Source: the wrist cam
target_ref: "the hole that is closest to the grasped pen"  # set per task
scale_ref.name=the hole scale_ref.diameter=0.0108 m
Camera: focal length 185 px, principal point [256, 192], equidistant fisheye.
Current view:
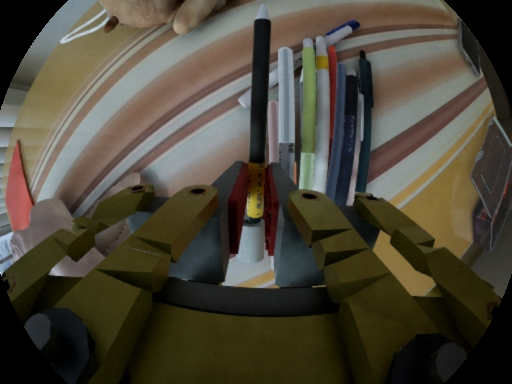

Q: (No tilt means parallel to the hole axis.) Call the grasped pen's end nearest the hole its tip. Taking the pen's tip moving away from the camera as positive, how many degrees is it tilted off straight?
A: 16°
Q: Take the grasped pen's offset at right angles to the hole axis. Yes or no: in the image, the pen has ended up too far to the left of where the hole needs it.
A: No
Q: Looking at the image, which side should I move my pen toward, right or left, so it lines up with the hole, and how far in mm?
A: Left, 2 mm
